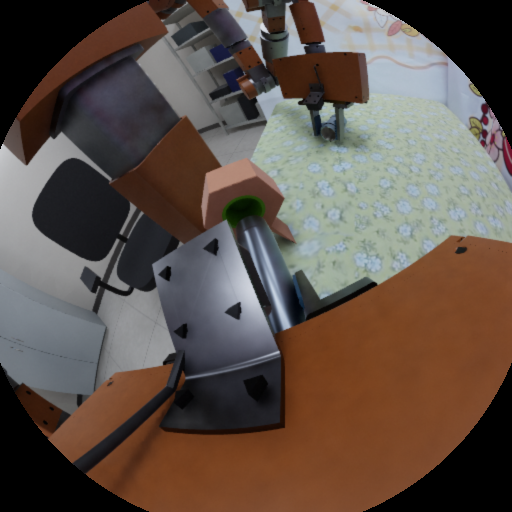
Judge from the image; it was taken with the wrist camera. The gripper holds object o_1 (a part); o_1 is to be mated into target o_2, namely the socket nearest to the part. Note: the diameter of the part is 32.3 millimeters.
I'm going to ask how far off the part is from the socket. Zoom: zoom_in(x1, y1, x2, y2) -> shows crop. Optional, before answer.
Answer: zoom_in(150, 140, 330, 320)
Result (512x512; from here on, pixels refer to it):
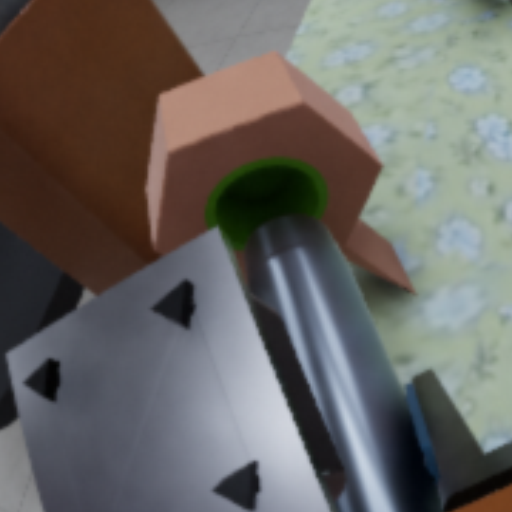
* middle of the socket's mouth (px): (267, 207)
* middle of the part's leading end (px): (286, 245)
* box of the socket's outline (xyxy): [214, 165, 319, 245]
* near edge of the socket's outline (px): (254, 169)
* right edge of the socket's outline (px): (318, 190)
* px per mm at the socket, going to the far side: 2.1
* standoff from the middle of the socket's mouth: 13.1 mm
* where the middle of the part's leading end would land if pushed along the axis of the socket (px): (276, 218)
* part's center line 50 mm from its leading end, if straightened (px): (330, 373)
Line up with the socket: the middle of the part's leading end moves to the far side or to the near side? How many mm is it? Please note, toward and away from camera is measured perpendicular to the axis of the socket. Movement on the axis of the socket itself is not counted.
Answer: near side, 6.4 mm
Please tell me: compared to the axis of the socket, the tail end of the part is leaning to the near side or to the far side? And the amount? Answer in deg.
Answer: near side, 2 deg
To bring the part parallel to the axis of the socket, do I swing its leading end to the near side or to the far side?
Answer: near side
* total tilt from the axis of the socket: 2 deg
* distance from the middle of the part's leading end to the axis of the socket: 6.6 mm
